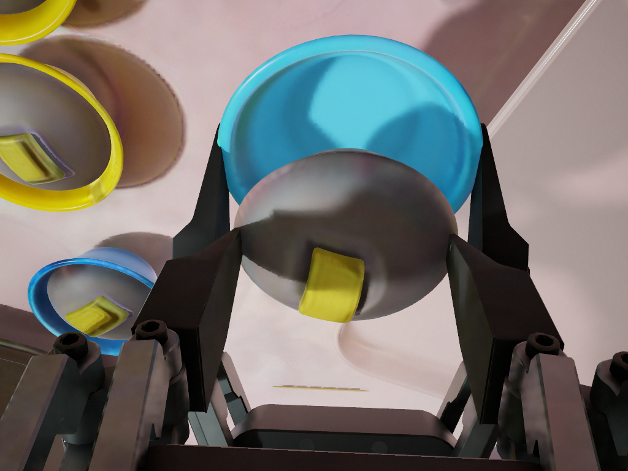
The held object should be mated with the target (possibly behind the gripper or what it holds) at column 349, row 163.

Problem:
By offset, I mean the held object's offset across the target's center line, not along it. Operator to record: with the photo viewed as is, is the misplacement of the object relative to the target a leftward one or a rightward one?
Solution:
Leftward

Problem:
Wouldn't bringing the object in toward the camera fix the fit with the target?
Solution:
Yes

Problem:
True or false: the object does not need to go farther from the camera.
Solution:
True

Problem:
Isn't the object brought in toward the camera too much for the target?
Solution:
No
